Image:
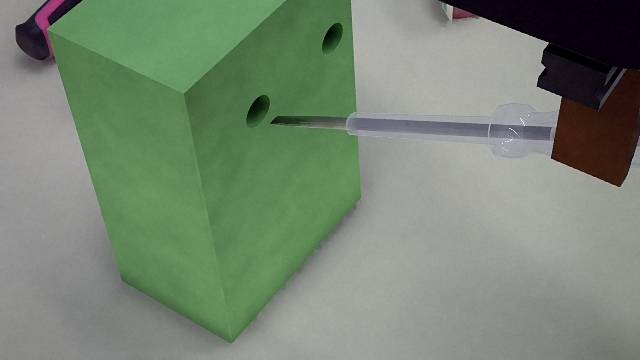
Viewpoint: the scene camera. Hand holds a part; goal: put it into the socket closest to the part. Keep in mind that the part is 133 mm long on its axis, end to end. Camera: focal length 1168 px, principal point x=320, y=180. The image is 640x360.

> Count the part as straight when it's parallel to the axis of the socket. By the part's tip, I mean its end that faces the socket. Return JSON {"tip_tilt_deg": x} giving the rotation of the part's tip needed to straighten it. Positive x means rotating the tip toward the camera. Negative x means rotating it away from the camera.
{"tip_tilt_deg": 15}
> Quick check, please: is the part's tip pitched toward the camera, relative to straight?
No
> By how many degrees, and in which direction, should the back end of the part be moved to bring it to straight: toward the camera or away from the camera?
15°, away from the camera
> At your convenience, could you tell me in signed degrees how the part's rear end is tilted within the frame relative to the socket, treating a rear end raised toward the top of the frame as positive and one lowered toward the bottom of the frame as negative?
+16°
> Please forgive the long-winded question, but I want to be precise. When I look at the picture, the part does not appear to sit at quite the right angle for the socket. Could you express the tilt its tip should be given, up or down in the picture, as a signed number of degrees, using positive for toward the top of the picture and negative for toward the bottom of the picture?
+16°
